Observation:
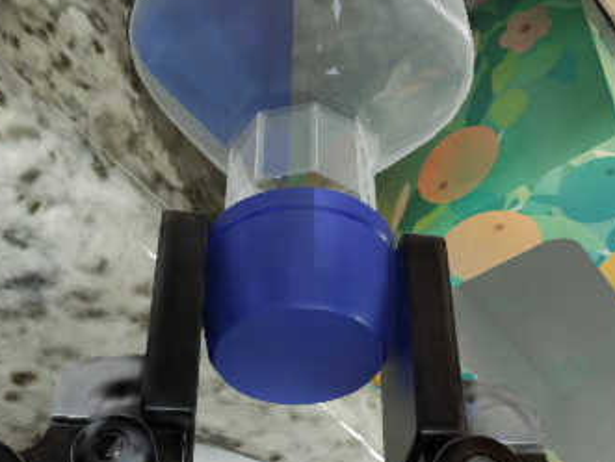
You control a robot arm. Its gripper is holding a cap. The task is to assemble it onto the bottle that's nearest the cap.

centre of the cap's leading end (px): (298, 251)
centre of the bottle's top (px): (301, 223)
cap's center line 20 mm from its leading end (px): (299, 351)
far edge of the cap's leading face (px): (297, 312)
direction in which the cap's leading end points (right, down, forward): [0.01, -0.68, 0.73]
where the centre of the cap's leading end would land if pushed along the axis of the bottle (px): (298, 222)

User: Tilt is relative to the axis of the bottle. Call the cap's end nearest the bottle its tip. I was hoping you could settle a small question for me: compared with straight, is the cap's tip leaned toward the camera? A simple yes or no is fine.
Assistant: Yes

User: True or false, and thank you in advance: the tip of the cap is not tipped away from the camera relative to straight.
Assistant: True

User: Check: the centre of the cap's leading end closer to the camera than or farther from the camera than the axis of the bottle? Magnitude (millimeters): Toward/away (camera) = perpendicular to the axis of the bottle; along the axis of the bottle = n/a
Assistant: 0 mm
